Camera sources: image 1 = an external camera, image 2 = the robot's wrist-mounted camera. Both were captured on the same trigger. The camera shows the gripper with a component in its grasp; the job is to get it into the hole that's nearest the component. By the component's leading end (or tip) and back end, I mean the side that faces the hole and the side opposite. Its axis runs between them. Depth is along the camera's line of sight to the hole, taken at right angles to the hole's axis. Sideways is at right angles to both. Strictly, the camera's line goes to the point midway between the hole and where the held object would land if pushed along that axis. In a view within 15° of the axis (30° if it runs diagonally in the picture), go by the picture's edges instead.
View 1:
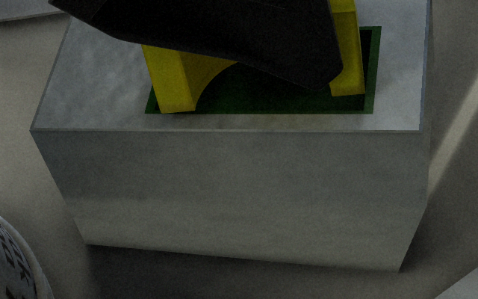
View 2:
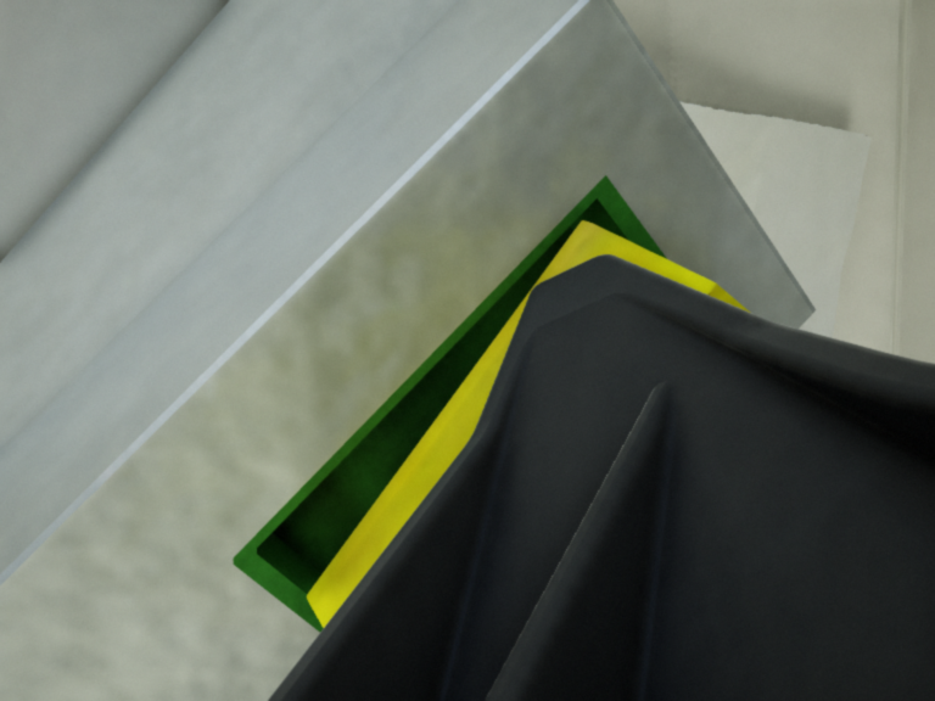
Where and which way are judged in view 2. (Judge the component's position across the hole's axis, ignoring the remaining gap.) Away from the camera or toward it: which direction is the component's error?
Away from the camera.
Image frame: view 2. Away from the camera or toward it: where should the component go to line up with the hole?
Toward it
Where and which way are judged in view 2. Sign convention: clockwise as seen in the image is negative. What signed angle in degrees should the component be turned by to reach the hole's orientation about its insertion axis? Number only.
-9
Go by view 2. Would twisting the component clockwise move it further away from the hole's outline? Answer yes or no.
No
